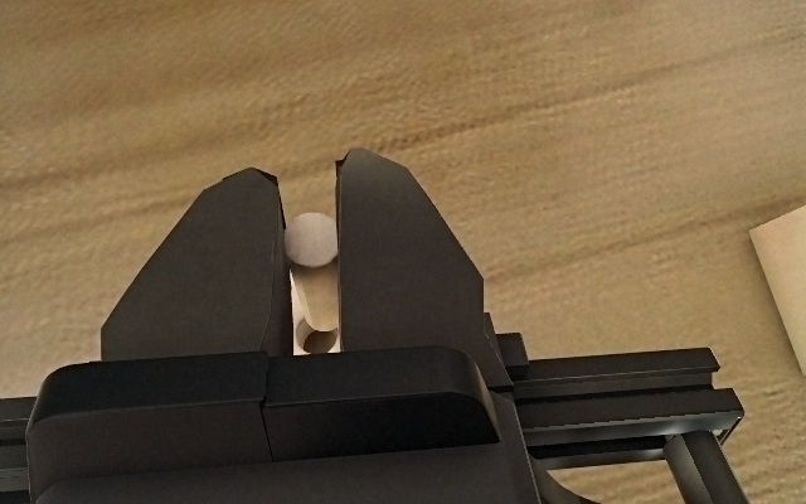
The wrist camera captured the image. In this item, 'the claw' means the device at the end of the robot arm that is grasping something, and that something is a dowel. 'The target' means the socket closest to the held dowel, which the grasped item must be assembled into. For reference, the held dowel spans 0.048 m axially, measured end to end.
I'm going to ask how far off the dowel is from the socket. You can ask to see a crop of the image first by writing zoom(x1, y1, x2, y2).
zoom(260, 260, 390, 390)
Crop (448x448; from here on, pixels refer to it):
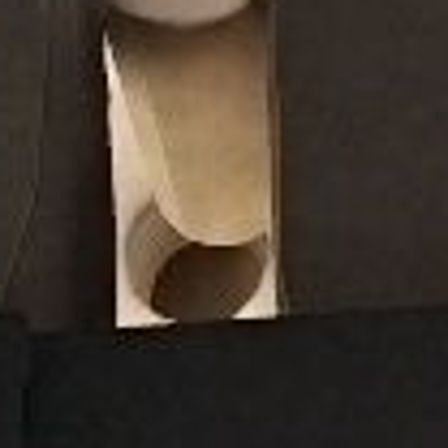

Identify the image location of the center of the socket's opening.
(196, 254)

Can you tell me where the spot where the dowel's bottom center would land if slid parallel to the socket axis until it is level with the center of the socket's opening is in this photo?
(227, 193)

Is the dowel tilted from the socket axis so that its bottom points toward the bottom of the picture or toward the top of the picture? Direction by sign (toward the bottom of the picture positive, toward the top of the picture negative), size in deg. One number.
1

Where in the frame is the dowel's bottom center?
(224, 178)

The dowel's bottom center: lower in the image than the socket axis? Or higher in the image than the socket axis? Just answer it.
Higher

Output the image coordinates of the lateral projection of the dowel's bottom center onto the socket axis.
(192, 240)

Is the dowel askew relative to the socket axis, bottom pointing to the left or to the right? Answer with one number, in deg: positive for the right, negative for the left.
0

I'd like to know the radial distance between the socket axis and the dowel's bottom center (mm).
4.6 mm
